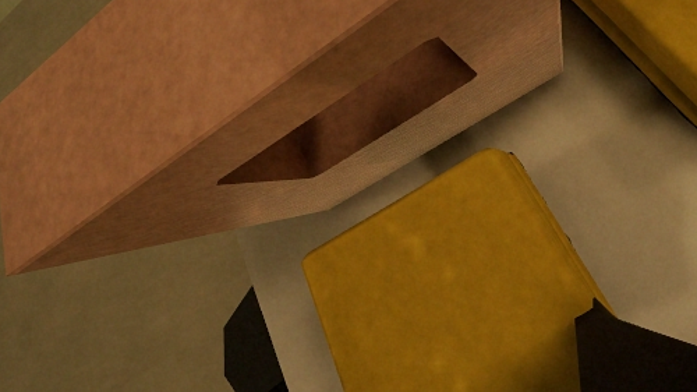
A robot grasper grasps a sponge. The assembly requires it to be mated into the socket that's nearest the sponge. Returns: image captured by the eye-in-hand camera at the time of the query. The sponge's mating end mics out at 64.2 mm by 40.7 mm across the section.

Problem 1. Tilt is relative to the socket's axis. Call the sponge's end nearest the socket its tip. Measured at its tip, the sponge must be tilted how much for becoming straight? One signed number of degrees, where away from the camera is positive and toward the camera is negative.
-3°
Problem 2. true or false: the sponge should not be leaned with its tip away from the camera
true
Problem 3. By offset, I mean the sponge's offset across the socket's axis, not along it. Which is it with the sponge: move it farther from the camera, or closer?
Move it closer to the camera, 23 mm.
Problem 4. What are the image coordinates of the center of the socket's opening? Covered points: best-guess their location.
(359, 124)
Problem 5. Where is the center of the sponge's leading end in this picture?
(415, 199)
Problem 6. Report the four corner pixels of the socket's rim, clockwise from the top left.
(210, 185), (435, 34), (479, 75), (314, 178)
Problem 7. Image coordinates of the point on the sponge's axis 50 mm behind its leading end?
(501, 378)
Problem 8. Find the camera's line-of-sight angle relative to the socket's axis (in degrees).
72 degrees
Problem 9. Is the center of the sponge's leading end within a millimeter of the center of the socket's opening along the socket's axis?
no
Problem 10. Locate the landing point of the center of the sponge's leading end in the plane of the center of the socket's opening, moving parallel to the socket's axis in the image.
(385, 137)
